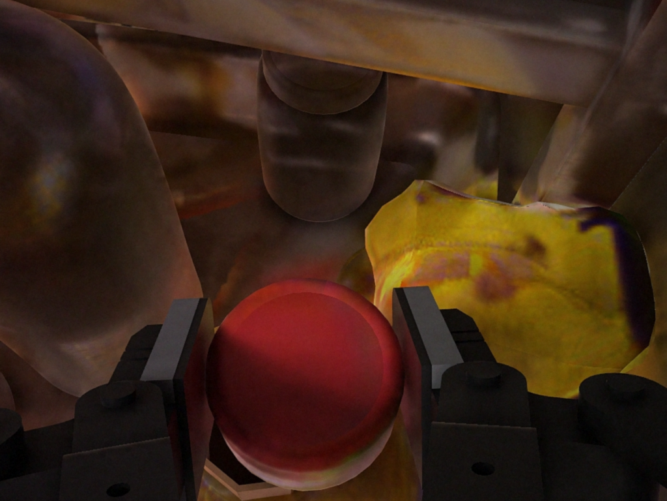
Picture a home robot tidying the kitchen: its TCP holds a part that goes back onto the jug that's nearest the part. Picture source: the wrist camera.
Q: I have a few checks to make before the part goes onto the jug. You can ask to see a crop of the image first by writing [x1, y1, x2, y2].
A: [60, 121, 440, 501]
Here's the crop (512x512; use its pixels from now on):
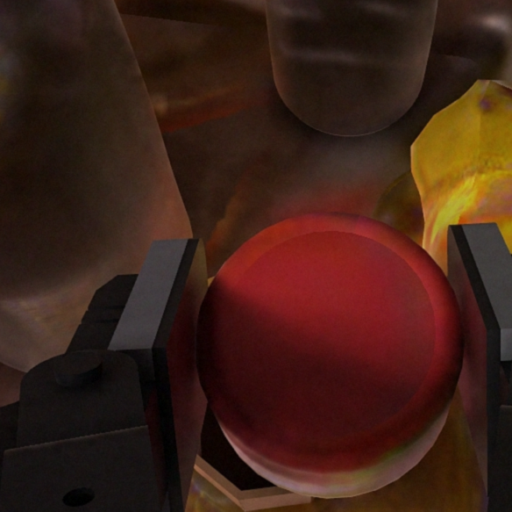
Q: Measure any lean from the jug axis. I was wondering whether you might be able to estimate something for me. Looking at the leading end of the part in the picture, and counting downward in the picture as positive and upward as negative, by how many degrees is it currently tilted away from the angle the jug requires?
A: +2°
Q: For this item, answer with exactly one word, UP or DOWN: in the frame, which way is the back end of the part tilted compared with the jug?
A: UP
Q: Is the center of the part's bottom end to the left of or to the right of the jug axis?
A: Right
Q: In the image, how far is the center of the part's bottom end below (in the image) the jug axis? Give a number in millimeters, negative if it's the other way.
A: -0.6
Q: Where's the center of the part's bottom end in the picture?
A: (332, 375)
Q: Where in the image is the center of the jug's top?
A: (266, 408)
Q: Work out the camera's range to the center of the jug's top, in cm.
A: 18.5 cm
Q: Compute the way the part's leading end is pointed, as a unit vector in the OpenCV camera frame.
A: [-0.02, 0.44, 0.90]
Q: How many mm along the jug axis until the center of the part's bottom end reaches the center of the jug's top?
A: Hard to tell when looking along the axis: probably 10 to 29 mm. A side view would help.
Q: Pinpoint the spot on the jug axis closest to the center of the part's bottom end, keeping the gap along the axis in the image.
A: (258, 378)
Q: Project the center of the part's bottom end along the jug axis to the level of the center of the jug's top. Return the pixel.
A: (332, 405)
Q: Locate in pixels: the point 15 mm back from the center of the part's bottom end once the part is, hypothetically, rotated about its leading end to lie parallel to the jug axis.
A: (333, 350)
